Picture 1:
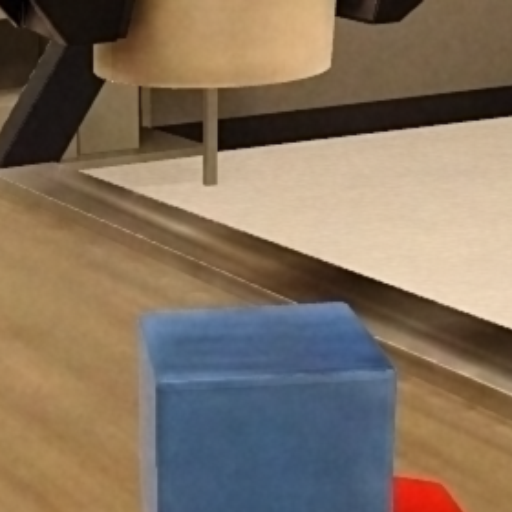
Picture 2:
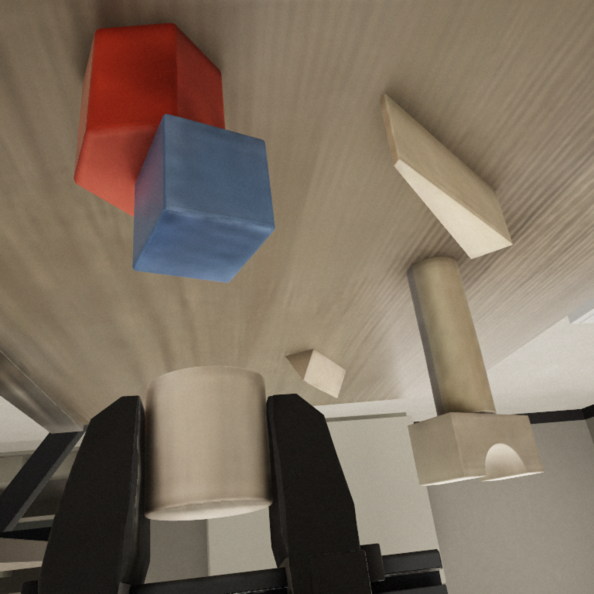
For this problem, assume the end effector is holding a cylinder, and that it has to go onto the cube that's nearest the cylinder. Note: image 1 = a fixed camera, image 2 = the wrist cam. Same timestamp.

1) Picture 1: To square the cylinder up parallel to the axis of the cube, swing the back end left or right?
Left
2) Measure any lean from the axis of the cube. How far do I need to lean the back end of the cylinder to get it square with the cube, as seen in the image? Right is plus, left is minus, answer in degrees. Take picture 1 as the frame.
-1.6°
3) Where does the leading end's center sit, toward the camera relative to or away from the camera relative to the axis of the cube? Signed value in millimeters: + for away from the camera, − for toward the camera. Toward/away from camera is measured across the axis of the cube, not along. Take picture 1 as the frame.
11
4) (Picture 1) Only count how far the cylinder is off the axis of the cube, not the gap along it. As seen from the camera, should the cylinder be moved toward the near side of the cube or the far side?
near
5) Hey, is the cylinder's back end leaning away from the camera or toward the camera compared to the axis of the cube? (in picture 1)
Toward
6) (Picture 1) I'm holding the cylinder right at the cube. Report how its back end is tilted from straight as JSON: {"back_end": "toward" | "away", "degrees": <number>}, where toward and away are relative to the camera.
{"back_end": "toward", "degrees": 2.3}
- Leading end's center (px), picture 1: (209, 67)
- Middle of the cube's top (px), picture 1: (258, 336)
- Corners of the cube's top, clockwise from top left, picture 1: (134, 309), (348, 299), (406, 368), (155, 379)
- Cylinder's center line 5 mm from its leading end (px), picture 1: (210, 26)
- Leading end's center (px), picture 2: (206, 386)
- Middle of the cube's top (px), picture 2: (201, 251)
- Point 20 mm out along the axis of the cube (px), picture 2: (204, 323)
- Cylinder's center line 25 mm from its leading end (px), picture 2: (210, 490)
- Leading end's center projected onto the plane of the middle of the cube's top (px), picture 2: (202, 276)
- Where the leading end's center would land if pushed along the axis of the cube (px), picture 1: (208, 312)
